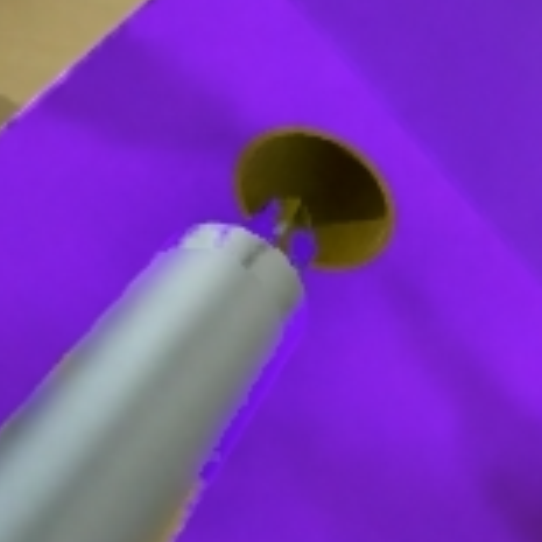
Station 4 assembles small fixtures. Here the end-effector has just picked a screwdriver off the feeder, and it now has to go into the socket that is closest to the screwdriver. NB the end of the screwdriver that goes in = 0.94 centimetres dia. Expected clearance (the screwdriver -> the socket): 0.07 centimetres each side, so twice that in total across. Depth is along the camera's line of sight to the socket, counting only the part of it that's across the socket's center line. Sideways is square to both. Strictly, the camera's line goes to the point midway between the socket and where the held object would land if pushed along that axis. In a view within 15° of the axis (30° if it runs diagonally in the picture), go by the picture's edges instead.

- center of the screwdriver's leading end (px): [298, 204]
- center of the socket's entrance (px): [313, 201]
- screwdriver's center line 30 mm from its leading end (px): [67, 505]
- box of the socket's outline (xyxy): [241, 134, 386, 264]
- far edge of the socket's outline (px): [281, 248]
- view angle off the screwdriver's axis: 34 degrees
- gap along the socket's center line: 4.6 mm
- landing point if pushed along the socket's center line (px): [323, 167]
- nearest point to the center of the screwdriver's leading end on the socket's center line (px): [287, 239]
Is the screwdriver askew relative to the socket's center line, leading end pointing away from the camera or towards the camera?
away
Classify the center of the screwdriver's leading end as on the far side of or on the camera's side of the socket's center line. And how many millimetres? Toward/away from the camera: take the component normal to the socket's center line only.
camera's side, 3.1 mm
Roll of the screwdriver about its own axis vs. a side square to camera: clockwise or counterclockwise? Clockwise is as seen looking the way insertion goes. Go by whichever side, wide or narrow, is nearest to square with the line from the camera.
clockwise
